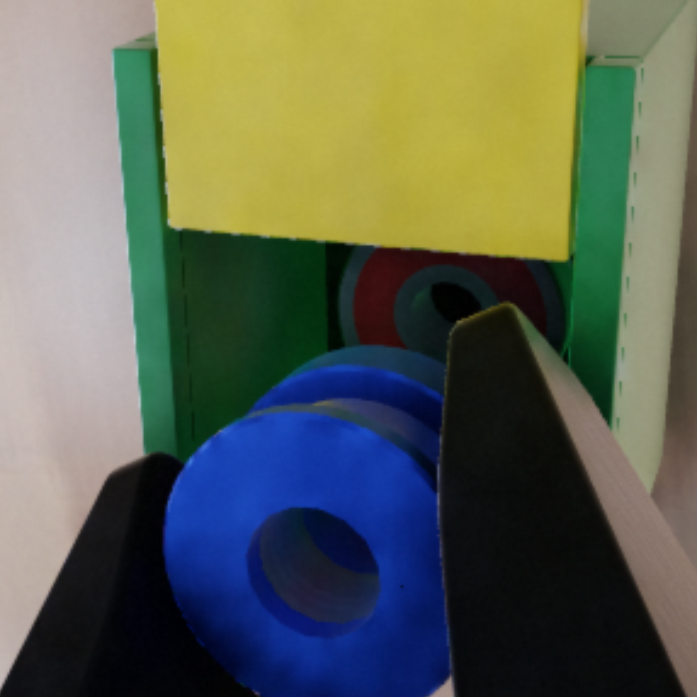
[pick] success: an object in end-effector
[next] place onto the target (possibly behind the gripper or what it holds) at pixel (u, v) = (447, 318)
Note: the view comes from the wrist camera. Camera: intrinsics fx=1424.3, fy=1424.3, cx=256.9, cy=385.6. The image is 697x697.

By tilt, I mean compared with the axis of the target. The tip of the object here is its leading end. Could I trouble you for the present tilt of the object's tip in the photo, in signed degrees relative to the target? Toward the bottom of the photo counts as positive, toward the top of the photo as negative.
+4.6°

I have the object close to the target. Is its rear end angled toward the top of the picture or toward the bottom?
Top

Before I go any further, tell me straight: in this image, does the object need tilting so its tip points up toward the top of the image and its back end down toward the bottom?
Yes

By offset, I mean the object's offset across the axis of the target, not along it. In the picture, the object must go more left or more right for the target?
More left

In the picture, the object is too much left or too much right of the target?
Too much right

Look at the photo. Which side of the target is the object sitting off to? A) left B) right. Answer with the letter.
B

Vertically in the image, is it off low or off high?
Low

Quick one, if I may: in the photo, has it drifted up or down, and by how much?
Down, 3 mm

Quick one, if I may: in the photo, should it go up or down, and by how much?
Up, 3 mm
